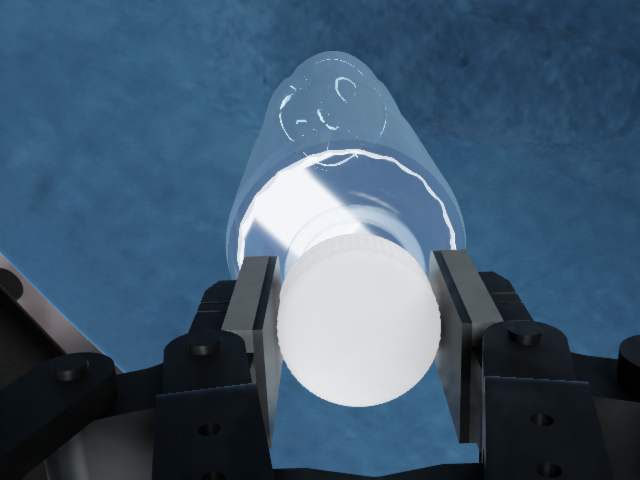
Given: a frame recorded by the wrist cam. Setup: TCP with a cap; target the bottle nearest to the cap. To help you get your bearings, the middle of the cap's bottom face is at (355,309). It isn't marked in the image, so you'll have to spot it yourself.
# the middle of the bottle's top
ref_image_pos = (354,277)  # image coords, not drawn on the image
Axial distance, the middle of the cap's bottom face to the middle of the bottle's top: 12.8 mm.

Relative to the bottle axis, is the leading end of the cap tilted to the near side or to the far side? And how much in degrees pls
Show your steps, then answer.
If it were straight, the cap would be seen about 25° from end-on
It's seen about 16° from end-on
Its back end leans 25 - 16 = 9° to the near side, so its leading end points to the far side
Final answer: far side, 9°
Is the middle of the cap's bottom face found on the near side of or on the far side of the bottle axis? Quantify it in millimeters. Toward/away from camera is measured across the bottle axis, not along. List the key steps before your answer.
Leading end at (355,309), bottle at (354,277)
Gap along the axis ≈ 12.8 mm
Pushed straight on, it lands at (353,285)
Its miss has a component of 8.4 px to the far side
Scale that way ≈ 4.19 px/mm
Offset = 8.4 / 4.19 = 2.0 mm
Final answer: far side, 2.0 mm
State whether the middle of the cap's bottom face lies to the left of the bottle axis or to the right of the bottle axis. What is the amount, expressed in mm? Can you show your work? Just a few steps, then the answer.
Leading end at (355,309), bottle at (354,277)
Gap along the axis ≈ 12.8 mm
Pushed straight on, it lands at (353,285)
Its miss has a component of 2.1 px left
Scale that way ≈ 4.53 px/mm
Offset = 2.1 / 4.53 = 0.5 mm
Final answer: left, 0.5 mm
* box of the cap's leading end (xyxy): [278, 233, 433, 383]
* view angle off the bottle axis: 22°
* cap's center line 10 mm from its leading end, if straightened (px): (357,331)
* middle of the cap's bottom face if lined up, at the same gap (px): (357,300)
